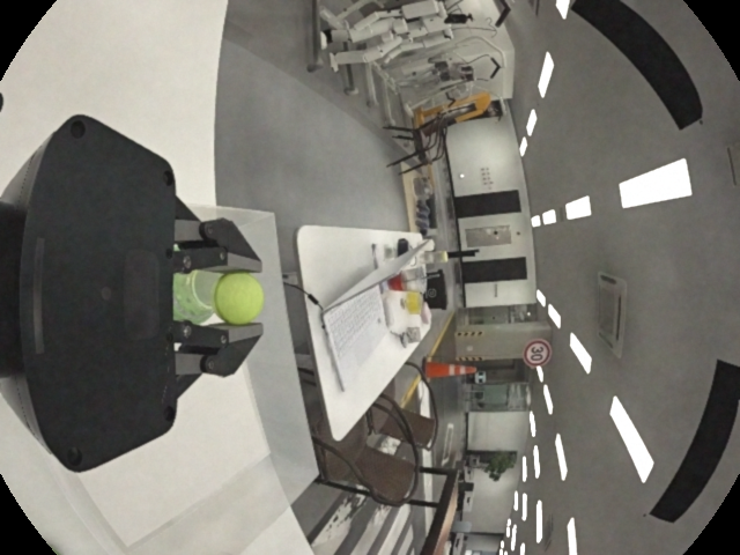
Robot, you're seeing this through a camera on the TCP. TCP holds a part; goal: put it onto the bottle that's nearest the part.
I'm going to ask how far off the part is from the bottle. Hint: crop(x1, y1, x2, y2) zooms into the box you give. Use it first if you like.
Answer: crop(160, 240, 290, 370)
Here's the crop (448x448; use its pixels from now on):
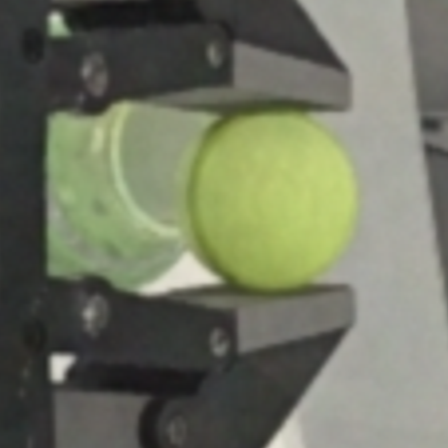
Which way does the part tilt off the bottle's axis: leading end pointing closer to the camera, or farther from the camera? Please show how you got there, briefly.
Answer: If it were straight, the part would be seen about 39° from end-on
It's seen about 16° from end-on
Its back end leans 39 - 16 = 23° closer to the camera, so its leading end points farther from the camera
Answer: Farther
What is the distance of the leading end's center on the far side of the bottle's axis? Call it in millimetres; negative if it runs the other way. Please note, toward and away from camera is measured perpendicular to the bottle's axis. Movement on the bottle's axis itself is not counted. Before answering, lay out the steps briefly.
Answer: Leading end at [256, 199], bottle at [210, 151]
Gap along the axis ≈ 8.6 mm
Pushed straight on, it lands at [226, 200]
Its miss has a component of 12.4 px farther from the camera
Scale that way ≈ 4.39 px/mm
Offset = 12.4 / 4.39 = 2.8 mm
Answer: 2.8
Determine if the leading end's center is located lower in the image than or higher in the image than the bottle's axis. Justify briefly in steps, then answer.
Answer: Leading end at [256, 199], bottle at [210, 151]
Gap along the axis ≈ 8.6 mm
Pushed straight on, it lands at [226, 200]
Its miss has a component of 50.3 px down in the image
Scale that way ≈ 5.81 px/mm
Offset = 50.3 / 5.81 = 8.7 mm
Answer: Lower
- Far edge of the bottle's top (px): [265, 148]
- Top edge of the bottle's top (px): [207, 76]
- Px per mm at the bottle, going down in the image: 5.8
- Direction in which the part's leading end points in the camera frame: [-0.68, 0.07, 0.73]
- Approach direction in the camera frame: [-0.91, 0.07, 0.40]
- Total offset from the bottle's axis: 9.1 mm
